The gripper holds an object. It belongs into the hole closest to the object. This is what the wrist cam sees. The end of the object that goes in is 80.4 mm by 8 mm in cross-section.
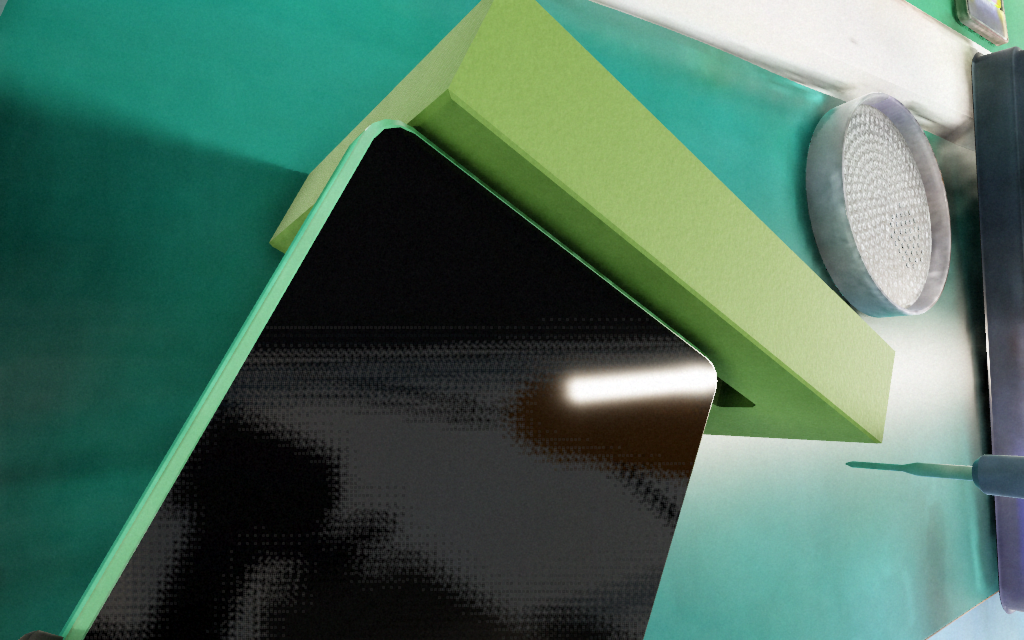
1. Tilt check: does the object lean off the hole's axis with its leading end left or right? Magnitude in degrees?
Right, 2°
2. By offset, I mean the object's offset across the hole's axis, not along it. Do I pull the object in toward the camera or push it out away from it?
Push it out away from the camera, 22 mm.
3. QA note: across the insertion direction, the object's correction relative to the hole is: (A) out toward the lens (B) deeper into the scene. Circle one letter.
B
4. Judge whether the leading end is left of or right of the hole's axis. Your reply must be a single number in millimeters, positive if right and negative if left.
-12
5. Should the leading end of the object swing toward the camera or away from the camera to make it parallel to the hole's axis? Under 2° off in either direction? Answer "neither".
neither
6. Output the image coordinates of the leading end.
[570, 259]
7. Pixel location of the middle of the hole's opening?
[617, 321]
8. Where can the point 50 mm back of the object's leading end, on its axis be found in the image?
[453, 546]
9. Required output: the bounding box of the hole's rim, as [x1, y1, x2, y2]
[438, 195, 759, 407]
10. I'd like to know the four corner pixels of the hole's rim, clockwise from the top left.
[438, 212], [471, 195], [759, 407], [716, 407]
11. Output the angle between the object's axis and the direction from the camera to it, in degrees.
64°
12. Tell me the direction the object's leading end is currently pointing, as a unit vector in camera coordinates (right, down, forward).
[0.37, -0.87, 0.33]
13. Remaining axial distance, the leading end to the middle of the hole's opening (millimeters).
2 mm
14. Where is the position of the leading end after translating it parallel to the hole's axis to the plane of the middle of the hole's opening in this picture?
[573, 250]
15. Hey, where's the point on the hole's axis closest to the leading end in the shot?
[614, 328]
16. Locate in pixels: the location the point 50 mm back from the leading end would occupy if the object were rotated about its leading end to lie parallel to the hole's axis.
[461, 549]
